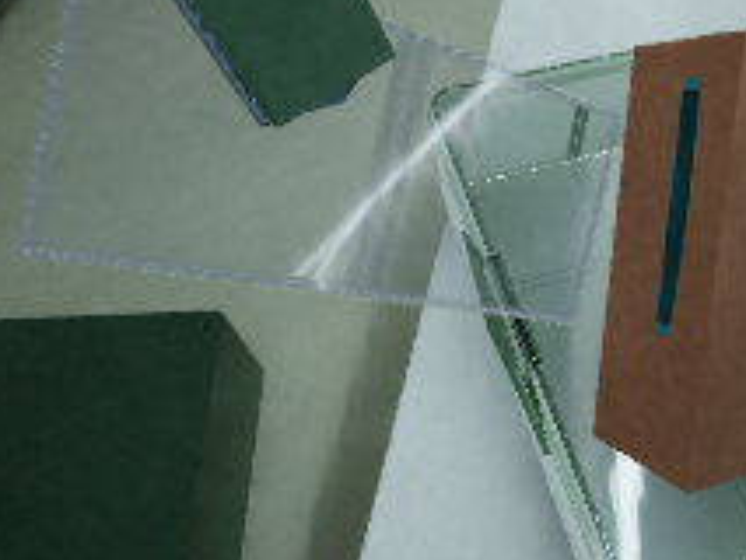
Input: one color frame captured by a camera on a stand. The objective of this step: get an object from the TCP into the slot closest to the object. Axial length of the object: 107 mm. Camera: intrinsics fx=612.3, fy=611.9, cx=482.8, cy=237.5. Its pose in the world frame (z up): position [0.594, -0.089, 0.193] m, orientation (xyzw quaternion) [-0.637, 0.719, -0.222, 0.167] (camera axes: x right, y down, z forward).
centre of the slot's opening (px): (678, 210)
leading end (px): (597, 220)
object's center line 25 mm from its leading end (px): (513, 198)
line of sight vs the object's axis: 46.2 deg
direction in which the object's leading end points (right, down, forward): [0.81, 0.17, 0.56]
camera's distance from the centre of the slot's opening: 14.6 cm
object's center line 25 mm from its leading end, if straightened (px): (510, 219)
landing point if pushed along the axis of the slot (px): (632, 220)

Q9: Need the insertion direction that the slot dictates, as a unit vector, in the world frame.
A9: [0.18, -0.89, -0.42]

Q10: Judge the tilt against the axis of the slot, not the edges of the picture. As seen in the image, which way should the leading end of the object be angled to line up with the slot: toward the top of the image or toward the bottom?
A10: top

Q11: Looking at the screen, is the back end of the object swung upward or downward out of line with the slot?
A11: upward

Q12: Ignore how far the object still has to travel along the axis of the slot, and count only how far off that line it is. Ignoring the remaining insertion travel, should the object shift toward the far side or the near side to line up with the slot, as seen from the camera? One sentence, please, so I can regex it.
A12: It should shift toward the near side.

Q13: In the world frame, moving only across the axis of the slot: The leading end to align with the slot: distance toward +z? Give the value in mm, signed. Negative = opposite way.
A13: 11.4

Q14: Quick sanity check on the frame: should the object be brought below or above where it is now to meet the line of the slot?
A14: Above

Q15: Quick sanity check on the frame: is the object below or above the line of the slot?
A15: Below

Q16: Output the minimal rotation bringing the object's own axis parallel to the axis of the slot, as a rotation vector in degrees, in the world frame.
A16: [-6, -4, 6]

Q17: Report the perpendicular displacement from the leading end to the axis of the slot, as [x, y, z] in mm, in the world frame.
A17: [-5.4, -6.5, 11.4]

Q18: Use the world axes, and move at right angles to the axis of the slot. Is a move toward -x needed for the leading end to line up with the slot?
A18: yes

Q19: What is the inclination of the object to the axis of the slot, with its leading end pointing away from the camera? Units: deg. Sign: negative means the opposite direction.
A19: 1.1
